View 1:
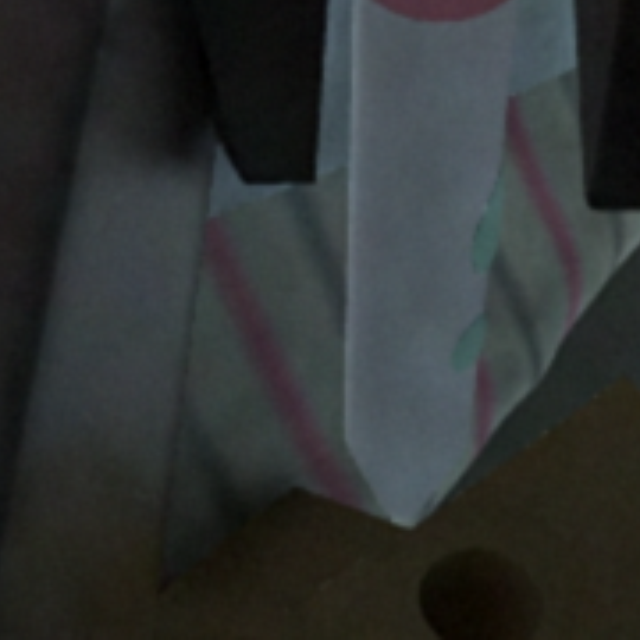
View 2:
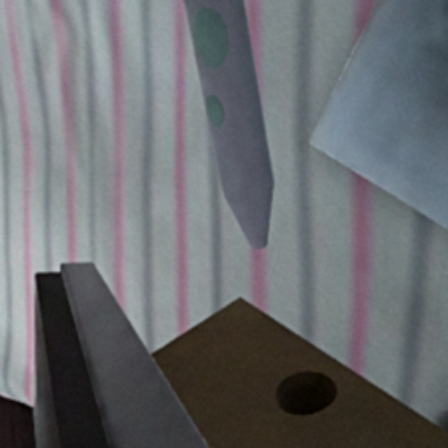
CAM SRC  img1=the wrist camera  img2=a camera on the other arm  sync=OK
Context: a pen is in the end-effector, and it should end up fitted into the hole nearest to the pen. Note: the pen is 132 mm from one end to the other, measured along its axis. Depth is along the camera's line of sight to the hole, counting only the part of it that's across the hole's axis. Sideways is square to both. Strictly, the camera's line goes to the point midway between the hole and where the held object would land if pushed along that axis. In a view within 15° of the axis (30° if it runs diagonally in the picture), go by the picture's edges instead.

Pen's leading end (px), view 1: (401, 503)
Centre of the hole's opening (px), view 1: (481, 601)
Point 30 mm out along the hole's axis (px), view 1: (567, 458)
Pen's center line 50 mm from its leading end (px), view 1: (429, 105)
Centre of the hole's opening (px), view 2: (305, 393)
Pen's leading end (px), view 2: (259, 245)
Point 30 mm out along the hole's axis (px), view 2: (274, 273)
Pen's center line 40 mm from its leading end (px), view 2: (219, 30)
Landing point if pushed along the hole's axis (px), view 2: (286, 348)
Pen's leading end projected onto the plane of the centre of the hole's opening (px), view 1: (341, 627)
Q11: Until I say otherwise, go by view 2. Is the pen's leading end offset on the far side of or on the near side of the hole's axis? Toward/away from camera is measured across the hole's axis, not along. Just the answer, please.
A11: Far side
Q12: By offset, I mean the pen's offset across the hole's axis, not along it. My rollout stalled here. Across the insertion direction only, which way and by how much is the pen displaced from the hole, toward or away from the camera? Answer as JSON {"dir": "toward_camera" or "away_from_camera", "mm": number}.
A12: {"dir": "away_from_camera", "mm": 13}
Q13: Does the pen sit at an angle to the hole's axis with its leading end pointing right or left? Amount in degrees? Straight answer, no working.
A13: Left, 4 deg
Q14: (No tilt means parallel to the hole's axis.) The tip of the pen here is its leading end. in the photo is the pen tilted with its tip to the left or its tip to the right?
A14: left
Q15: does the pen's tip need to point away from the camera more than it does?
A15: yes
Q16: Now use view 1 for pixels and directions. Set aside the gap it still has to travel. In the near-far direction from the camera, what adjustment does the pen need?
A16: Move it farther from the camera.
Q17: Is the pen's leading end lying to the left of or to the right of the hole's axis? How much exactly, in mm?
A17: Left, 10 mm
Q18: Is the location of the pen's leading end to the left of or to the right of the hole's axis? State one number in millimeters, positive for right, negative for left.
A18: -10
